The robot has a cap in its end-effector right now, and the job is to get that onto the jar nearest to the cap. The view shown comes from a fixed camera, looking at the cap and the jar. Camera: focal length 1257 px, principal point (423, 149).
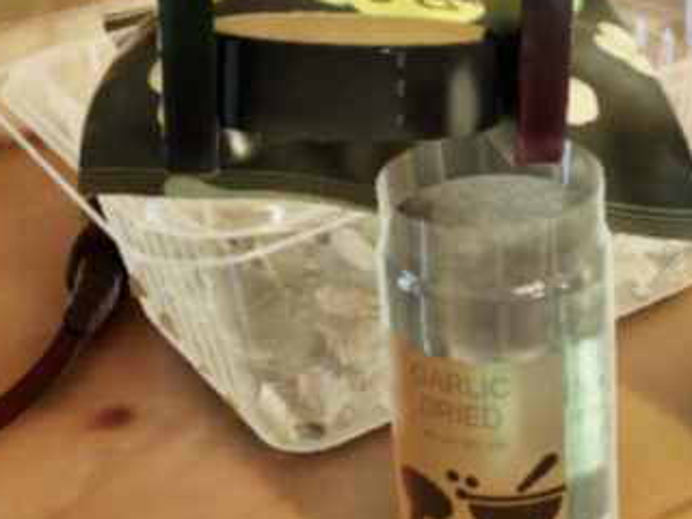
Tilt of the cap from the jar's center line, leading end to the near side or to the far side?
Near side
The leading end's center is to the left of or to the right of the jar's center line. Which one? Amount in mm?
21.4 mm left
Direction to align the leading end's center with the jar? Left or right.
Right
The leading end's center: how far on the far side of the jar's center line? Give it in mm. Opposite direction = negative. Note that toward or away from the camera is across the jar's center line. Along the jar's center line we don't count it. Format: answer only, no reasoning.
-23.3
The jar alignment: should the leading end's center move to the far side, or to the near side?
Far side
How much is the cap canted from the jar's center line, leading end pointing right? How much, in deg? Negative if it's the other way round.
-6.7
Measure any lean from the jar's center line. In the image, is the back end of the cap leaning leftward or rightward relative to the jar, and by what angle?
Rightward, 6.7°
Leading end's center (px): (350, 114)
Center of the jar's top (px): (491, 218)
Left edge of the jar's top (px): (387, 227)
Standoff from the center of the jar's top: 31.2 mm
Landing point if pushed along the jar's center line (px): (369, 295)
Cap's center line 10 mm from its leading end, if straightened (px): (343, 50)
